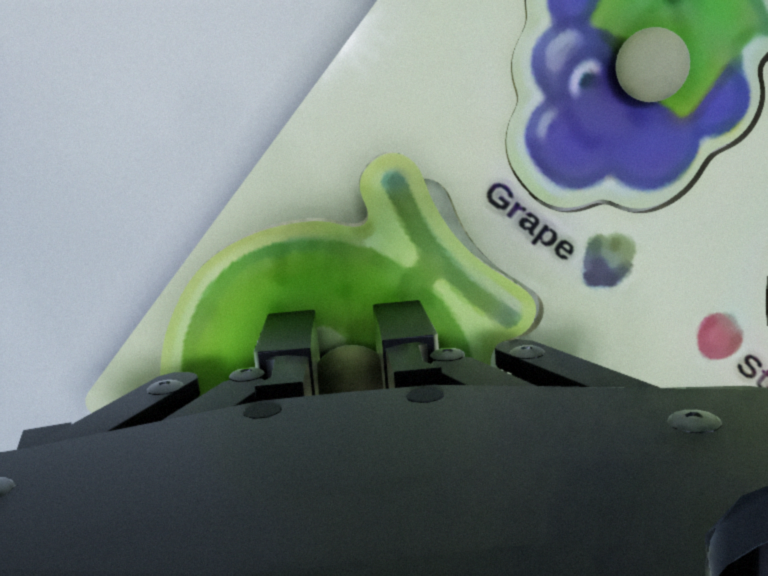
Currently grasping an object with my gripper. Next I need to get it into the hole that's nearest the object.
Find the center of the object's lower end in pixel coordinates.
[349, 345]
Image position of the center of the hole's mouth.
[388, 345]
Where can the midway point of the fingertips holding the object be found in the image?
[349, 358]
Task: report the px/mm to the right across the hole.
5.2
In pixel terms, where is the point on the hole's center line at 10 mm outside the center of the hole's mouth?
[392, 359]
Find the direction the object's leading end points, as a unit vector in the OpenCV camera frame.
[-0.06, -0.20, 0.98]
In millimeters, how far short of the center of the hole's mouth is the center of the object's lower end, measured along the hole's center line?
Hard to tell from nearly end-on: roughly 17 to 35 mm. A look from the side would settle it.
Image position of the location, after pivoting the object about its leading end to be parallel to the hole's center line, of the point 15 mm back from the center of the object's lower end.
[352, 370]
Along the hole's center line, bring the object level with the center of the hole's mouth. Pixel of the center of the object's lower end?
[345, 313]
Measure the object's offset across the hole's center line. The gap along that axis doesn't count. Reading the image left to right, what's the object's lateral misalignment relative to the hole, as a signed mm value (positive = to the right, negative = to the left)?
-8.3 mm
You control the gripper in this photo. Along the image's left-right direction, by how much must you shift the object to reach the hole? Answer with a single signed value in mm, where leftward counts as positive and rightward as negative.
-8.3 mm
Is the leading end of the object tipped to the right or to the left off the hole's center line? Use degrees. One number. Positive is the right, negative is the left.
0.4
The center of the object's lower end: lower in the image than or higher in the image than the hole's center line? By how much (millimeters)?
higher, 6.5 mm
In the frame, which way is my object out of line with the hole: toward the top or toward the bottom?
top
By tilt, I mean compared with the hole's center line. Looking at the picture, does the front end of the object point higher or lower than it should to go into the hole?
higher
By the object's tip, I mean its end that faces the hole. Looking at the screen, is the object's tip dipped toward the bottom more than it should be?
No
